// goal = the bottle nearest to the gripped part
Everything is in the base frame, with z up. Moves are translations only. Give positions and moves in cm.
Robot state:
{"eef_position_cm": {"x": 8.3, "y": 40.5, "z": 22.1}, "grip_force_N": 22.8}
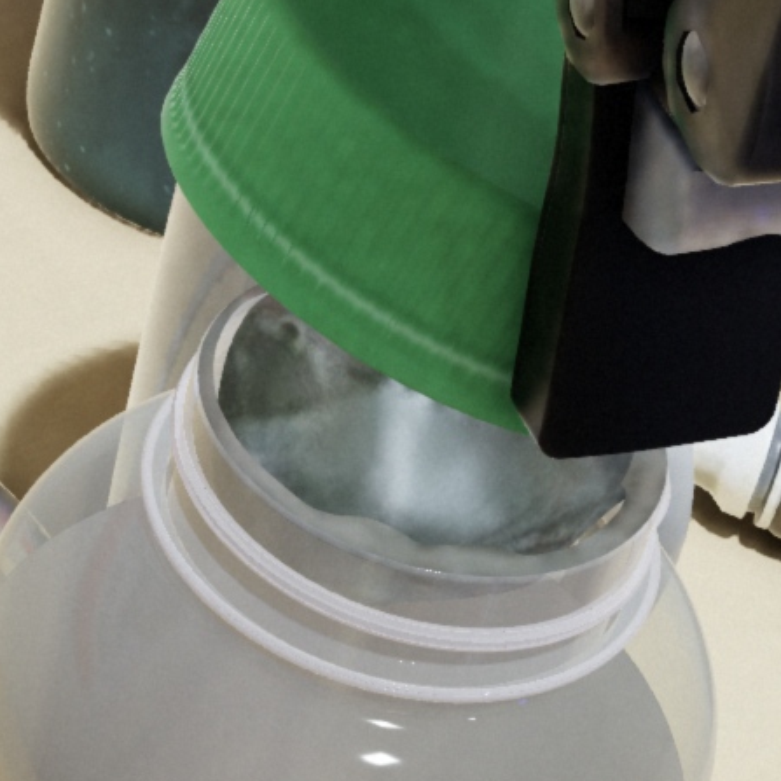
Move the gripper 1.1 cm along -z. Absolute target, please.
{"x": 8.3, "y": 40.5, "z": 21.0}
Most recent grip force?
22.8 N
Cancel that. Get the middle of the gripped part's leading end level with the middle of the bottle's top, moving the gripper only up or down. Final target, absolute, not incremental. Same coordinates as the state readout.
{"x": 8.3, "y": 40.5, "z": 19.8}
